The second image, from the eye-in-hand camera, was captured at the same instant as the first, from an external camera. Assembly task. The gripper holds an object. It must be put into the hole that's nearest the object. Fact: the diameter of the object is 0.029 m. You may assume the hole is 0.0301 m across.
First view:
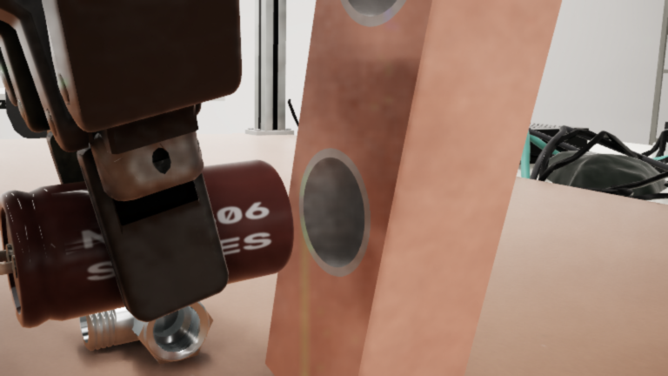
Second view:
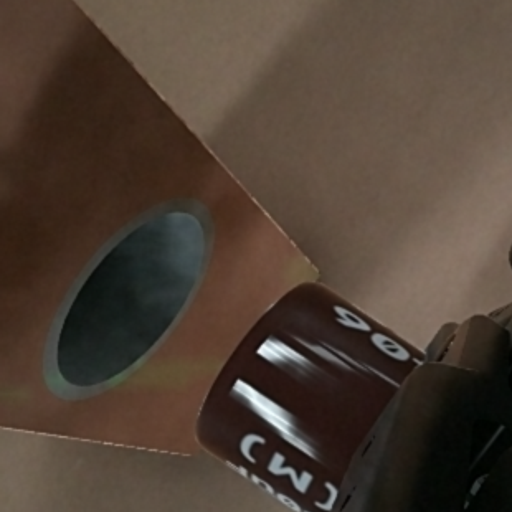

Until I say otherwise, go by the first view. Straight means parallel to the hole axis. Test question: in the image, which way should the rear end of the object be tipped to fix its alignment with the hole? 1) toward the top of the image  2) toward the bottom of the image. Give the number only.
1

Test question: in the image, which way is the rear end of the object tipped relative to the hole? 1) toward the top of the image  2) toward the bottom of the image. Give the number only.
2

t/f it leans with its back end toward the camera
false

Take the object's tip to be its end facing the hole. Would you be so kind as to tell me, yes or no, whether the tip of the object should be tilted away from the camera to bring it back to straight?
Yes

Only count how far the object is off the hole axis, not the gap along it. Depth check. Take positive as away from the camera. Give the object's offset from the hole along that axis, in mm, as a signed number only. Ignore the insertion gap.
-3

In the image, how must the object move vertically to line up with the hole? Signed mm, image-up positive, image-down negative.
-1 mm

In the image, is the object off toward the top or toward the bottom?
Top
